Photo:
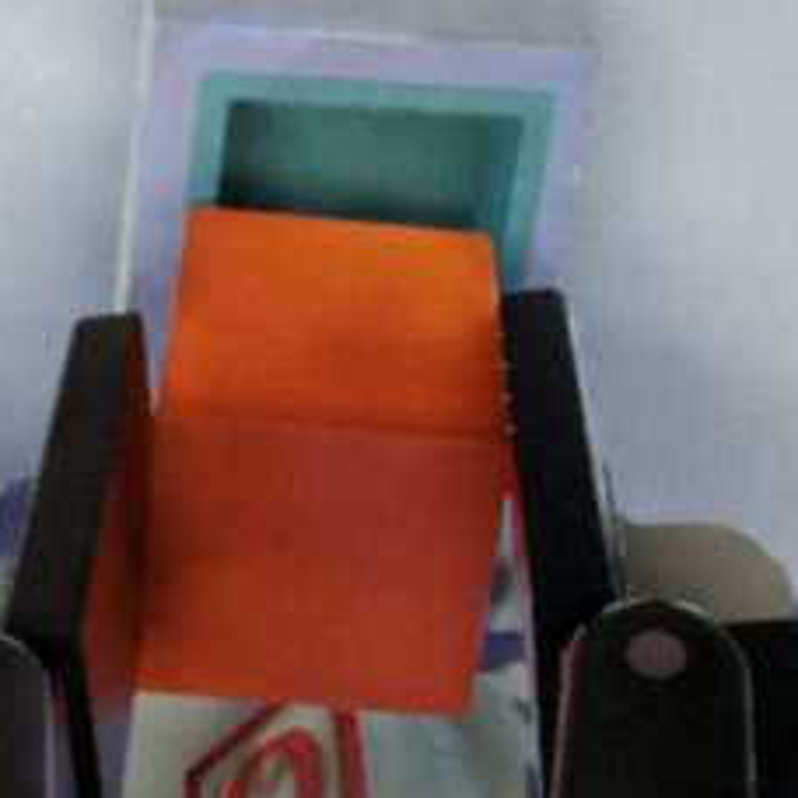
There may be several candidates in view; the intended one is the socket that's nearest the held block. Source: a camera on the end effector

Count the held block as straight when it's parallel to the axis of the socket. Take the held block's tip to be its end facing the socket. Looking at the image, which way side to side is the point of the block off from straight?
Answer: Right

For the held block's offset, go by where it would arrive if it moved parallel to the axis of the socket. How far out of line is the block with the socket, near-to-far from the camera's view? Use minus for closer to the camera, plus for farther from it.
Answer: +5.9 mm

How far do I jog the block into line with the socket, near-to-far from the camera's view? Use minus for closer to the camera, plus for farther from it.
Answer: -5.9 mm

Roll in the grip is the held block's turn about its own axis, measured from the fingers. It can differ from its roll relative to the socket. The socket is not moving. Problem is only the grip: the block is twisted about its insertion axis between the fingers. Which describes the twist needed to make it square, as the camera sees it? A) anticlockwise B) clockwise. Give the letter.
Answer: A

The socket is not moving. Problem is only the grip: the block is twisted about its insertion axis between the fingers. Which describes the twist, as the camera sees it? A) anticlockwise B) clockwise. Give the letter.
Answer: B

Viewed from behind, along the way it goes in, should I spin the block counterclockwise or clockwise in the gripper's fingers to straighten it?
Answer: counterclockwise

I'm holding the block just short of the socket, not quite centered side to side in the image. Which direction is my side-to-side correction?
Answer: Rightward.

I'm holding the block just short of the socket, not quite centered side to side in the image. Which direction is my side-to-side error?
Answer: Leftward.
